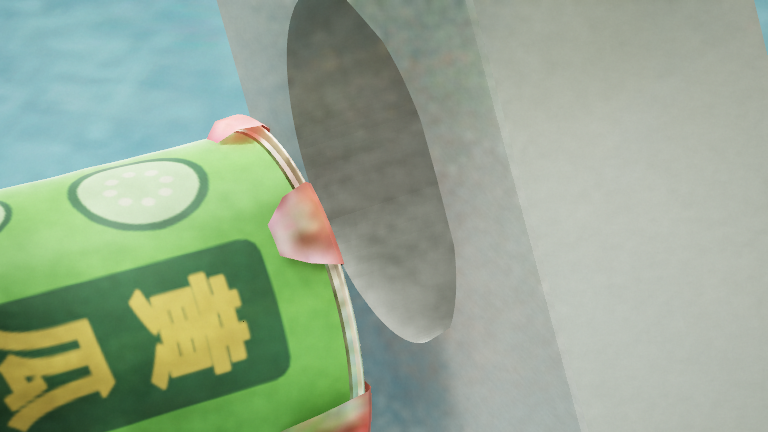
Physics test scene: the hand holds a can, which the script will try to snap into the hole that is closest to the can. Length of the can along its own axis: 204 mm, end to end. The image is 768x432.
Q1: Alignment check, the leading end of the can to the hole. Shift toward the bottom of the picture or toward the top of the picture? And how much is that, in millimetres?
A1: Up, 18.6 mm
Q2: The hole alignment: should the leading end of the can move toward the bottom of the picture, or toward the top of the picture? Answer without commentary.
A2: Up
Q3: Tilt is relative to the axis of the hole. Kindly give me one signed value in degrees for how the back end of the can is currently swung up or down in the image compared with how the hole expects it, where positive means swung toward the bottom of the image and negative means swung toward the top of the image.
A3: -3°
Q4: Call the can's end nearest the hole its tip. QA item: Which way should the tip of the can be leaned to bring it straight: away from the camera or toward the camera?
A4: The tip should be leaned 3° toward the camera.
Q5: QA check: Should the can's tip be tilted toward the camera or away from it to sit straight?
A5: The tip should be tilted 3° toward the camera.
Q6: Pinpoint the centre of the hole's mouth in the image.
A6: (365, 169)
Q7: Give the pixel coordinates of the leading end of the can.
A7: (288, 300)
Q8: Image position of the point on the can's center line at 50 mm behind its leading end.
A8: (24, 376)
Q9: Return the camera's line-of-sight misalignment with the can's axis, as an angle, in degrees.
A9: 71 deg
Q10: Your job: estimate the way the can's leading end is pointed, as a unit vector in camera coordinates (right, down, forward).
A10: [0.89, -0.24, 0.39]
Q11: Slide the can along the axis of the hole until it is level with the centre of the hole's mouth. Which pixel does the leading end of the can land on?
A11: (393, 263)
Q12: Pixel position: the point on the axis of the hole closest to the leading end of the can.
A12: (258, 203)
